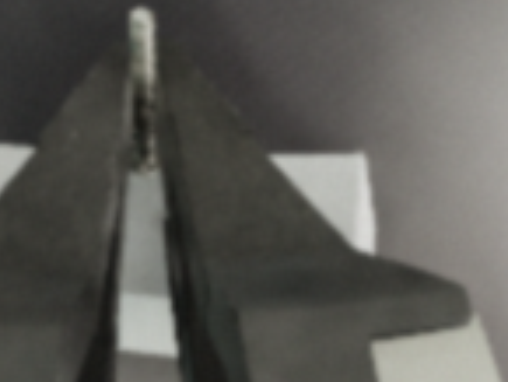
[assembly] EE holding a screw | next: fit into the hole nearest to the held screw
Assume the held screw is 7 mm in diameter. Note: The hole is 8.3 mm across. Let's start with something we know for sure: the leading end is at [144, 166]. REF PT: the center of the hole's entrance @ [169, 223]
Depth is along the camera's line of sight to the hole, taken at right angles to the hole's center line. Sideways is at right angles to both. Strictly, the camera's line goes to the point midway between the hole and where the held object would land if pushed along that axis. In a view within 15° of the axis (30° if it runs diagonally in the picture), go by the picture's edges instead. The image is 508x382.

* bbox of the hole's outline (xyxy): [149, 206, 188, 240]
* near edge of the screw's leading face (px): [151, 180]
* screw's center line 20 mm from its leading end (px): [143, 104]
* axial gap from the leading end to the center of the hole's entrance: 15.3 mm
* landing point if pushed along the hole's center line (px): [165, 206]
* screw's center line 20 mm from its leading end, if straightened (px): [113, 104]
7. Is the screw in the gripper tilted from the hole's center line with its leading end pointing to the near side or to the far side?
far side
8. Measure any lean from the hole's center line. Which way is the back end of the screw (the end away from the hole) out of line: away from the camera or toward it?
Toward it
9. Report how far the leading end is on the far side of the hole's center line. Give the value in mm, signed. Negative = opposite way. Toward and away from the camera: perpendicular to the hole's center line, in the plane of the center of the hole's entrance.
+4.4
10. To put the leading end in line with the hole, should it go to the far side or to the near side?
near side
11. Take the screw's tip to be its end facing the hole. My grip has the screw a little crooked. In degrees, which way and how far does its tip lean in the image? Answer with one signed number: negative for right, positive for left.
14°
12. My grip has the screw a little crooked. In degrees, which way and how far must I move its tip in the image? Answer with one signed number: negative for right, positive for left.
-14°
